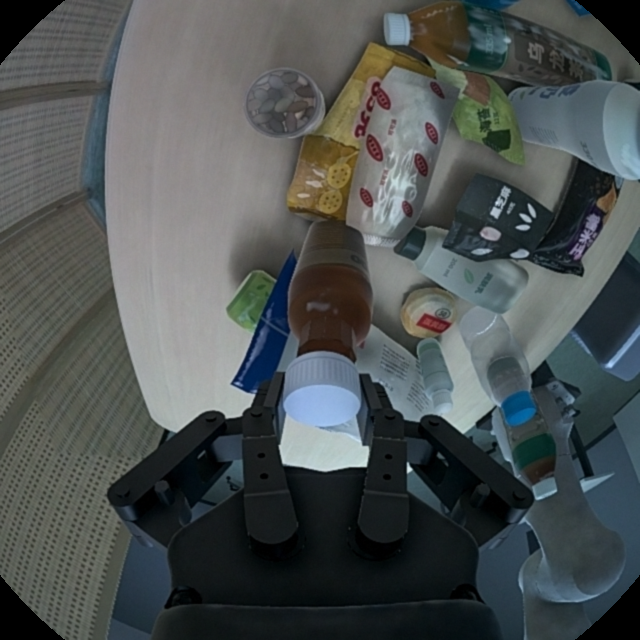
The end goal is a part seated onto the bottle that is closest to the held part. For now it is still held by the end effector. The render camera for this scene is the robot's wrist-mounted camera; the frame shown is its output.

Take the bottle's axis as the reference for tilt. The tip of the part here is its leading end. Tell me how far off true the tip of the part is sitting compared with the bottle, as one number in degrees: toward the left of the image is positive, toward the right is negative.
4°

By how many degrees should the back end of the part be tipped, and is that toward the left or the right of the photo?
4°, toward the left.

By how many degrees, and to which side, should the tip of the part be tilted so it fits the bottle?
4° to the right

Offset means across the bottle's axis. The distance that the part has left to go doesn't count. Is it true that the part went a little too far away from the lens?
Yes

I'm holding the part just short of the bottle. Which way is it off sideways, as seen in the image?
Left.

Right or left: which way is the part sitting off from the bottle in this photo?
left
